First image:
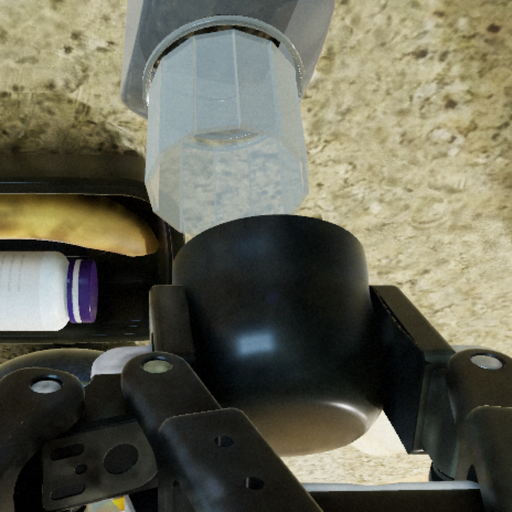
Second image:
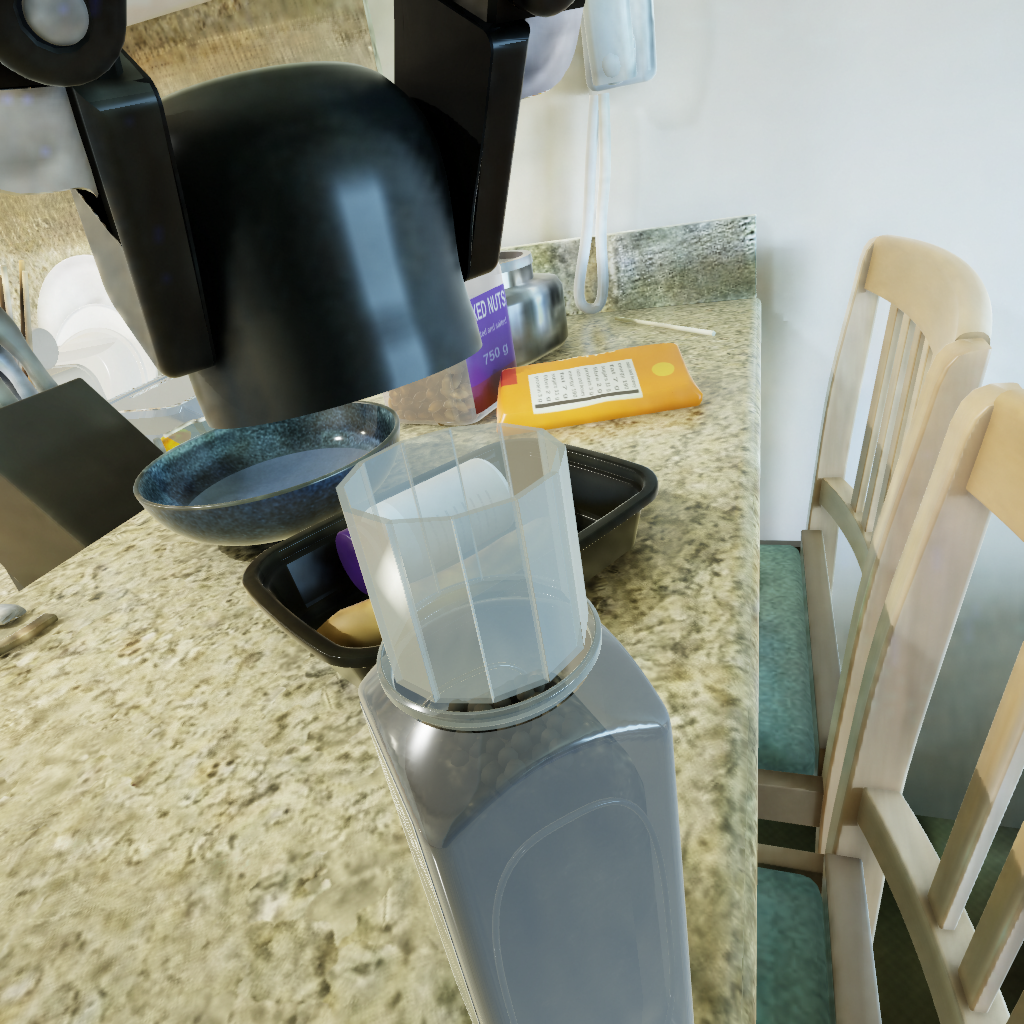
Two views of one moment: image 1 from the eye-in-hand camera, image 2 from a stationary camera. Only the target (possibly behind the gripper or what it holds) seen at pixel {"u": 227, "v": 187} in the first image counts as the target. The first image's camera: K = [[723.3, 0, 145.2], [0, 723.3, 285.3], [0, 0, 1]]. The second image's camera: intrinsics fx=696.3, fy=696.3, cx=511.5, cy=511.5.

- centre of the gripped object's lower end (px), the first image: (267, 269)
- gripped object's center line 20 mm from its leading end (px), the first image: (272, 344)
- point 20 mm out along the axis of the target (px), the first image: (230, 250)
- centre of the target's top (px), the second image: (450, 466)
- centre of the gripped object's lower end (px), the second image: (348, 380)
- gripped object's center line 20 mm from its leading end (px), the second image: (306, 256)
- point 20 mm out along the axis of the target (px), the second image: (425, 354)
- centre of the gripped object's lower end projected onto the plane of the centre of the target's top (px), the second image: (374, 474)
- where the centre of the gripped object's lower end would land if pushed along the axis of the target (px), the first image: (262, 216)
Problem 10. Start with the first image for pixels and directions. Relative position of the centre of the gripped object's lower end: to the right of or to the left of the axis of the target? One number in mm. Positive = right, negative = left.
8
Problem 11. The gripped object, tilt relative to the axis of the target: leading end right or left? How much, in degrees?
0.6° right
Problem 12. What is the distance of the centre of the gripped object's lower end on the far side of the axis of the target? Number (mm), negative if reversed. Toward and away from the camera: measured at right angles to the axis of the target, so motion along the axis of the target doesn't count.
11
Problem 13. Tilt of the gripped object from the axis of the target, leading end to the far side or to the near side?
near side
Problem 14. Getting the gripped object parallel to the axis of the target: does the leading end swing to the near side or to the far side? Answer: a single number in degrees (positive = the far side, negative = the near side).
7.3
